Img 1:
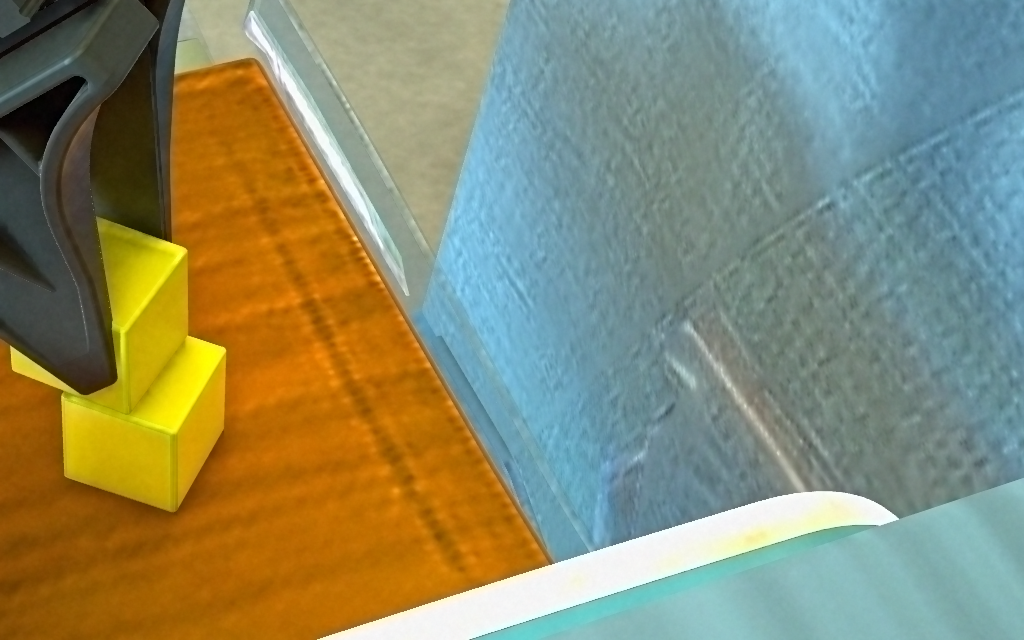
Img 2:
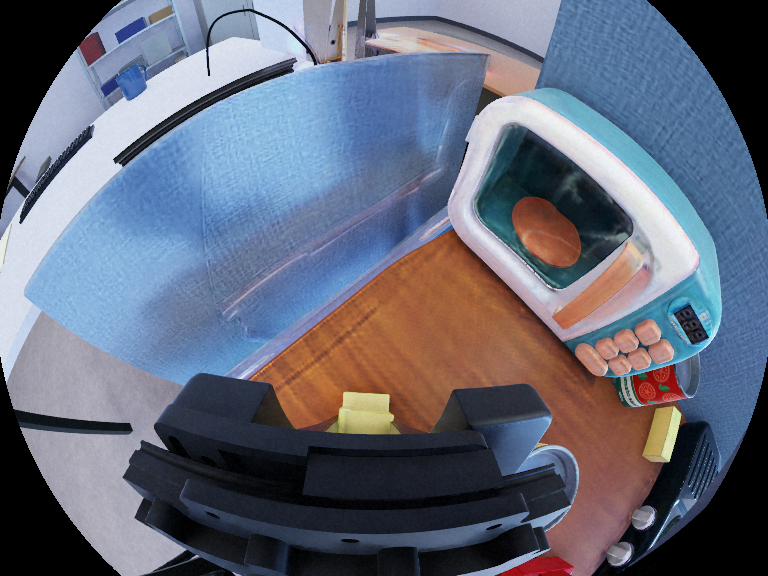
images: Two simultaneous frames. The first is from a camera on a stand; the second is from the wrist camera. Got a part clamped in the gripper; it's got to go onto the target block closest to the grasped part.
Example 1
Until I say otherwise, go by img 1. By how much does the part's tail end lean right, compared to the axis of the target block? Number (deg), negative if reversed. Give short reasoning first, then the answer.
Leading end at (101, 352)
10 mm back along its center line: (99, 323)
If it were straight, that would be at (100, 323)
The difference has a component of 0.5 px left
At about 4.45 px/mm, that's 0.5 / 4.45 = 0.1 mm
Its tail end leans asin(0.1 / 10) = 1° that way, so its leading end points right
=> -1
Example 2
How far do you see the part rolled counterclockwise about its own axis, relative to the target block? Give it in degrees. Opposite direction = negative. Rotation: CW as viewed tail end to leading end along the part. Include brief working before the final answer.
Across its leading end, its midline runs from (42, 330) to (160, 375)
Matched to the target block, that would run from (40, 333) to (162, 372)
So it's rolled about 4° clockwise
=> -4
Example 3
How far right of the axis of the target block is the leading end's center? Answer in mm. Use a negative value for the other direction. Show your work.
Leading end at (101, 352), target block at (144, 370)
Gap along the axis ≈ 1.0 mm
Pushed straight on, it lands at (101, 355)
Its miss has a component of 42.9 px left
Scale that way ≈ 4.38 px/mm
Offset = 42.9 / 4.38 = 9.8 mm
=> -9.8
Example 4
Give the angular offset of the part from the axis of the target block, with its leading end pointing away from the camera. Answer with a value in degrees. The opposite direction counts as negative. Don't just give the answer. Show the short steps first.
Leading end at (101, 352)
10 mm back along its center line: (99, 323)
If it were straight, that would be at (100, 323)
The difference has a component of 0.6 px towards the camera
At about 3.19 px/mm, that's 0.6 / 3.19 = 0.2 mm
Its tail end leans asin(0.2 / 10) = 1° that way, so its leading end points away from the camera
=> 1
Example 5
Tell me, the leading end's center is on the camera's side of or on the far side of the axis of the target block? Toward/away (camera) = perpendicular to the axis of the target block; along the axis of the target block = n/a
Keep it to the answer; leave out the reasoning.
Far side
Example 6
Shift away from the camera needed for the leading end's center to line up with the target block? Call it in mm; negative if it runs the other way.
-5.2
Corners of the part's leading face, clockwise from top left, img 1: (73, 289), (189, 334), (130, 418), (10, 371)
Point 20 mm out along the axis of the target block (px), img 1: (143, 311)
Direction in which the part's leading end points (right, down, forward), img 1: [-0.09, 0.67, 0.74]
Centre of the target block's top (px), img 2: (365, 415)
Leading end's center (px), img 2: (363, 432)
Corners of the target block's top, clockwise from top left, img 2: (343, 391), (389, 393), (387, 437), (340, 435)
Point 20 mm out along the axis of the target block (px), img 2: (364, 417)
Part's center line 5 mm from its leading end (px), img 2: (363, 433)
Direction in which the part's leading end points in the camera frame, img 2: [-0.07, 0.39, 0.92]
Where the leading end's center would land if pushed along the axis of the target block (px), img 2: (364, 431)
